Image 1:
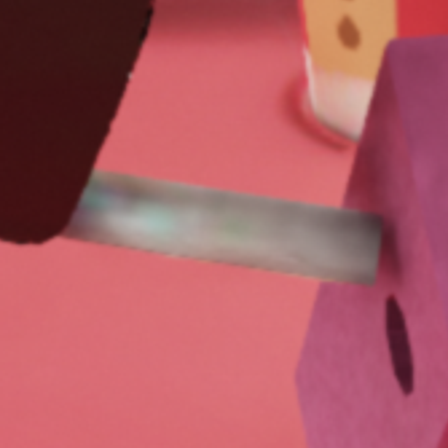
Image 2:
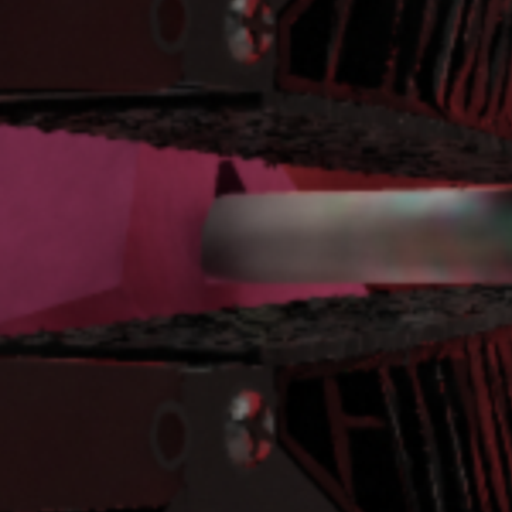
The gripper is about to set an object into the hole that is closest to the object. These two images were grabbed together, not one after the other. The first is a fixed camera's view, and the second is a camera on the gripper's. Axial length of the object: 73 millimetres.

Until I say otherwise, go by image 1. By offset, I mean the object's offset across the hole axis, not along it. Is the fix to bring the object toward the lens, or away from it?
Away from the lens, 1 mm.

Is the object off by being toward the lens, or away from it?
Toward the lens, 1 mm.

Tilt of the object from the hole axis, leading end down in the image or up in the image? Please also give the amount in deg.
down, 15°

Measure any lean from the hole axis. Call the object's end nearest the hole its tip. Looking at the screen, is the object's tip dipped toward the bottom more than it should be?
Yes

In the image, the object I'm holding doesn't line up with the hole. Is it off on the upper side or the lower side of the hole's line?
upper

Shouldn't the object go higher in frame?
No

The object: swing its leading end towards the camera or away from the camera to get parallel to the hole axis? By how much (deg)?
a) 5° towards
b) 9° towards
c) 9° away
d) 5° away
c

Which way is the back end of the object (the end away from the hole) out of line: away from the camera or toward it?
Away from the camera

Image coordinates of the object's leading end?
[378, 251]

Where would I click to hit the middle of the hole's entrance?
[399, 345]

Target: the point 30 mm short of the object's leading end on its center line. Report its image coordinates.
[85, 200]

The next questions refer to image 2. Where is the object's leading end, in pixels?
[216, 238]

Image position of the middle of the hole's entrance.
[234, 215]

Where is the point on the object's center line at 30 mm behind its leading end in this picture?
[482, 239]

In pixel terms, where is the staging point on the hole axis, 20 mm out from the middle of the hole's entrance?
[409, 163]

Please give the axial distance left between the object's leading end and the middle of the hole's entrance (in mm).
2 mm

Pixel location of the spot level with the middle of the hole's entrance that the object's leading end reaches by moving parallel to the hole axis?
[203, 242]

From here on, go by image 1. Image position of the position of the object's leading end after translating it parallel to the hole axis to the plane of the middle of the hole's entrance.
[393, 250]

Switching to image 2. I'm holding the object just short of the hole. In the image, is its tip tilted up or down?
Up

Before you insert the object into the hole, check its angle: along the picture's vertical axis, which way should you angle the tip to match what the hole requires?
Down
